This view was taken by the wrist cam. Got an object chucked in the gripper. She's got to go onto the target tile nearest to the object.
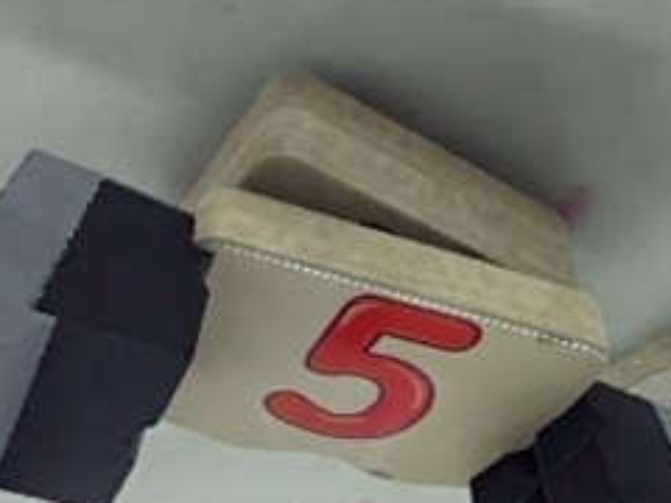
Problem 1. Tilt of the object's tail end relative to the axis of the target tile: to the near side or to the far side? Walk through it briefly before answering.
Leading end at [364, 340]
10 mm back along its center line: [357, 434]
If it were straight, that would be at [359, 440]
The difference has a component of 4.9 px to the near side
At about 5.14 px/mm, that's 4.9 / 5.14 = 1.0 mm
Its tail end leans asin(1.0 / 10) = 6° that way, so its leading end points to the far side
So: Near side
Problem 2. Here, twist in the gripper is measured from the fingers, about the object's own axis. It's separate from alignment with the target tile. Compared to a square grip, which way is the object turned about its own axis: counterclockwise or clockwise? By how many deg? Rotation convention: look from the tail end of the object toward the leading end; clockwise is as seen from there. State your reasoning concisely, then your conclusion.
Across its leading end, its midline runs from [176, 291] to [532, 385]
Square in the fingers, that would run from [184, 272] to [516, 398]
So it's rolled about 9° counterclockwise
So: Counterclockwise, 9 degrees
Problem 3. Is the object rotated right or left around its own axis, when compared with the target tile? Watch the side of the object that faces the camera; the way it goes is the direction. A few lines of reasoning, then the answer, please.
Across its leading end, its midline runs from [176, 291] to [532, 385]
Matched to the target tile, that would run from [193, 258] to [503, 408]
So it's rolled about 16° left
So: Left
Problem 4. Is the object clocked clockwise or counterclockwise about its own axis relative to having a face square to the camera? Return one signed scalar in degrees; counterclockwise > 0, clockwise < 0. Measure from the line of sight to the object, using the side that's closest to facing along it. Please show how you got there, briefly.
Across its leading end, its midline runs from [176, 291] to [532, 385]
Square to the camera, that would run from [175, 327] to [551, 354]
So it's rolled about 17° clockwise
So: -17
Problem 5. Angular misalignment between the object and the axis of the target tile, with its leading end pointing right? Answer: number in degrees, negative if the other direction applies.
1
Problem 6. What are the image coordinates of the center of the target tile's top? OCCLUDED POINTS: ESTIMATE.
[360, 314]
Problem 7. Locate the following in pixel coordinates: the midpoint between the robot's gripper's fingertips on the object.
[363, 336]
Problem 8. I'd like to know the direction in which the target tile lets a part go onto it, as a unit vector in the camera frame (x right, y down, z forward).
[0.03, -0.77, 0.64]
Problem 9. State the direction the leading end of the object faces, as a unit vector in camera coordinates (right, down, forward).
[0.05, -0.70, 0.71]
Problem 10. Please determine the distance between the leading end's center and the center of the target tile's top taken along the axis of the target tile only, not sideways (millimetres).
3.0 mm
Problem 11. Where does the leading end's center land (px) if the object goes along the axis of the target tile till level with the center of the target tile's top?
[365, 314]
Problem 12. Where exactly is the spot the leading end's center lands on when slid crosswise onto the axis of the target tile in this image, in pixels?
[358, 340]
